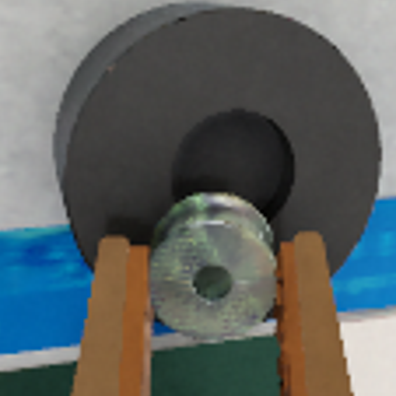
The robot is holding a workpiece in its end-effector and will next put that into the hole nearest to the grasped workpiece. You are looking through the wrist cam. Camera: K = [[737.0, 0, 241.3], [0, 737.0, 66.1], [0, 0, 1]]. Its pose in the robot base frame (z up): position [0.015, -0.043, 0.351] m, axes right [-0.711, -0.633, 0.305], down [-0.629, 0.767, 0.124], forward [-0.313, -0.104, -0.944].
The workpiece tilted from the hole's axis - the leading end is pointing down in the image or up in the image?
Up
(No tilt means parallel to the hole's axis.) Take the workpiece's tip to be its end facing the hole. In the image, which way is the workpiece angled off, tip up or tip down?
Tip up
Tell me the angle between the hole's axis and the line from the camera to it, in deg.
23
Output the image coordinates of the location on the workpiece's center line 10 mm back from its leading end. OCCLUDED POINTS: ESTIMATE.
[212, 280]
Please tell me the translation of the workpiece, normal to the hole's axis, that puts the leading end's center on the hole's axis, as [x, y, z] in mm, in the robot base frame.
[-2.1, -11.7, 0.0]
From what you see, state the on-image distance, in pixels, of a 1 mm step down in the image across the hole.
5.0
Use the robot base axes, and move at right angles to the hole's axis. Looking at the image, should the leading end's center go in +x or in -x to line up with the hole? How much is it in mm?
2.1 mm -x
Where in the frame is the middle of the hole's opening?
[234, 174]
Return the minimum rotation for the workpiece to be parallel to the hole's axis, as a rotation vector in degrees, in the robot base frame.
[16, -7, 0]
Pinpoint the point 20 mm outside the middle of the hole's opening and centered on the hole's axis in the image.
[269, 205]
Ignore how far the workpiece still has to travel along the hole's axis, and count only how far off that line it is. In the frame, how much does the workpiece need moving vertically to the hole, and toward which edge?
7.3 mm, toward the top edge
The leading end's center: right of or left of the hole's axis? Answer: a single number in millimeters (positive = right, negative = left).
-9.3
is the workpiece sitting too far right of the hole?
no
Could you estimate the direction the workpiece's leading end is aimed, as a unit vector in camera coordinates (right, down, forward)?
[-0.04, -0.25, 0.97]
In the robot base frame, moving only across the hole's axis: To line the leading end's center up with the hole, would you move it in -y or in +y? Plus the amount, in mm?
11.7 mm -y
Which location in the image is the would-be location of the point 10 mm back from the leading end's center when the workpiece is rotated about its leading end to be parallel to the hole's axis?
[229, 271]
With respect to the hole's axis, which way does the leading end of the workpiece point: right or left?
Right
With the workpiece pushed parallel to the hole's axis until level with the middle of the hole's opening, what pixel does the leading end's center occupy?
[187, 215]
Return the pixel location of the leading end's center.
[212, 248]
